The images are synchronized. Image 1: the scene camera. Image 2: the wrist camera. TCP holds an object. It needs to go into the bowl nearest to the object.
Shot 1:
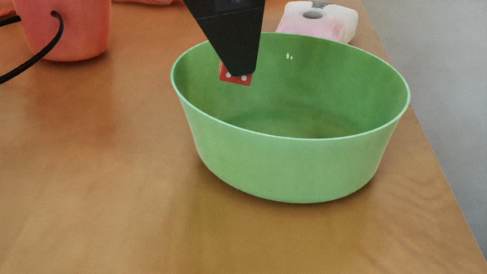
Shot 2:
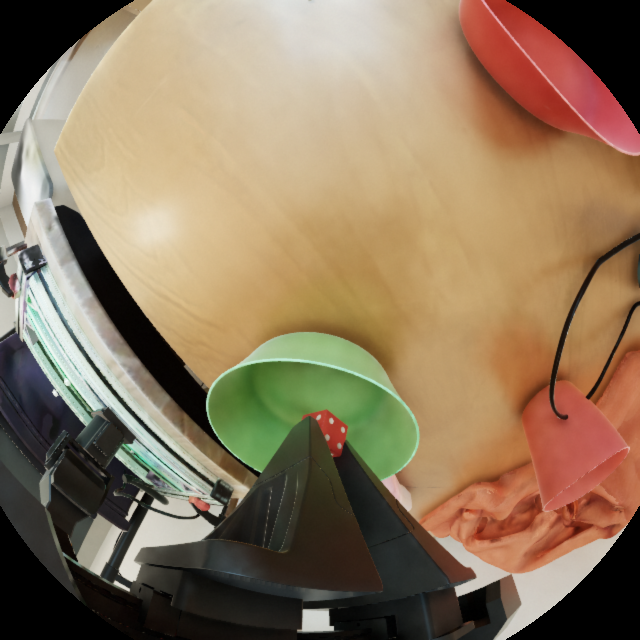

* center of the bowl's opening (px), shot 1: (289, 76)
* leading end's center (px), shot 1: (233, 77)
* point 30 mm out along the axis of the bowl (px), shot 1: (296, 19)
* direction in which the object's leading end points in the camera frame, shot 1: [-0.24, 0.86, 0.46]
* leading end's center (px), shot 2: (325, 420)
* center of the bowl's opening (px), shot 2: (307, 444)
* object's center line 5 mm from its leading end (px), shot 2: (322, 430)
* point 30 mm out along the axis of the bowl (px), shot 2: (295, 492)
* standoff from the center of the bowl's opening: 7.7 mm
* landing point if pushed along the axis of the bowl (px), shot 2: (328, 407)
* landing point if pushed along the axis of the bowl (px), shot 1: (232, 92)
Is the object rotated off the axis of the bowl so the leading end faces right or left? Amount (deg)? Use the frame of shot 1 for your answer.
10° left
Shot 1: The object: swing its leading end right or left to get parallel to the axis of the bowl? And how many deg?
10° right
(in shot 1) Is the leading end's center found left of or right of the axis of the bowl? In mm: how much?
27.0 mm left
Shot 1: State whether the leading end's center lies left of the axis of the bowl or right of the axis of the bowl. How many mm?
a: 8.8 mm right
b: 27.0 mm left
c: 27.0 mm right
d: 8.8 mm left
b
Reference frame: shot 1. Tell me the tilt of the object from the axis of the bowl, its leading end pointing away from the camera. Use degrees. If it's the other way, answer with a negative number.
-5
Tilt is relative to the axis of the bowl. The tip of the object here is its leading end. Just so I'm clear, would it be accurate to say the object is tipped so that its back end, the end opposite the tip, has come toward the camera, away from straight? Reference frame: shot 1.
No
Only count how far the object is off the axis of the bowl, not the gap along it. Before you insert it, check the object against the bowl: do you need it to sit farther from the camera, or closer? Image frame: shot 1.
Farther
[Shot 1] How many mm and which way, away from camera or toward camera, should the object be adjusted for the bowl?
22.3 mm away from the camera.
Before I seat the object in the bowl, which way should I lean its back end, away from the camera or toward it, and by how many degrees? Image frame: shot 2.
Toward the camera, by 10 degrees.
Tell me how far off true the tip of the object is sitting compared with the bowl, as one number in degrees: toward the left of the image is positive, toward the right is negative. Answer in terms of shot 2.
-5°
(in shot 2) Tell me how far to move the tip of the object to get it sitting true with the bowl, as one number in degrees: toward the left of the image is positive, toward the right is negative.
5°
